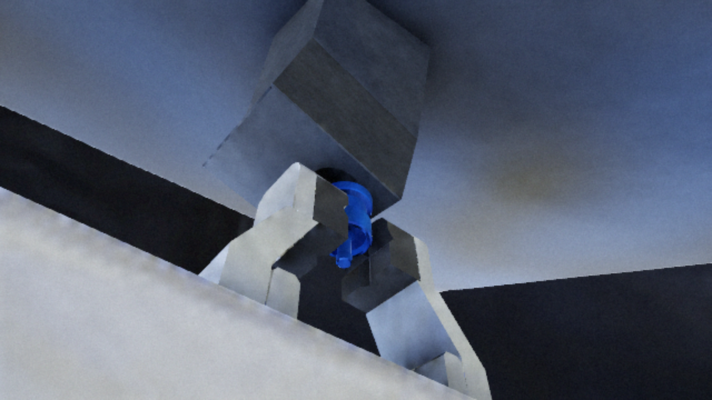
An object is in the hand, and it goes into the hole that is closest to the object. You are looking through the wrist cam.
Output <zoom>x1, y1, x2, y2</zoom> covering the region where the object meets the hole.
<zoom>270, 130, 450, 310</zoom>
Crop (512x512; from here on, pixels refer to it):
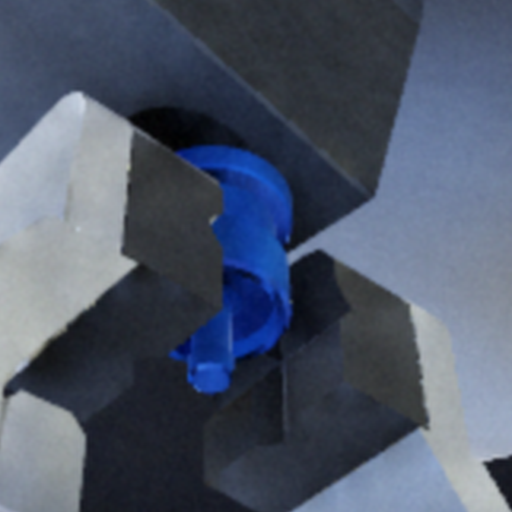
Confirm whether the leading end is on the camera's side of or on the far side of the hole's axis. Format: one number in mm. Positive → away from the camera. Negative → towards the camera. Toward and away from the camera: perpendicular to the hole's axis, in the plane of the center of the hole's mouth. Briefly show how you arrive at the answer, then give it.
Leading end at (214, 201), hole at (184, 174)
Gap along the axis ≈ 3.3 mm
Pushed straight in, it lands at (223, 180)
Its miss has a component of 9.9 px towards the camera
Scale that way ≈ 7.6 px/mm
Offset = 9.9 / 7.6 = 1.3 mm
Answer: -1.3
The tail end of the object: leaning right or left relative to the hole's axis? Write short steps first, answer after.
Leading end at (214, 201)
20 mm back along its center line: (210, 360)
If it were straight, that would be at (152, 352)
The difference has a component of 56.4 px right
At about 12.02 px/mm, that's 56.4 / 12.02 = 4.7 mm
Its tail end leans asin(4.7 / 20) = 14° that way, so its leading end points left
Answer: Right
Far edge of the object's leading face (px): (192, 254)
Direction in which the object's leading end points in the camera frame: [0.00, -0.66, 0.75]
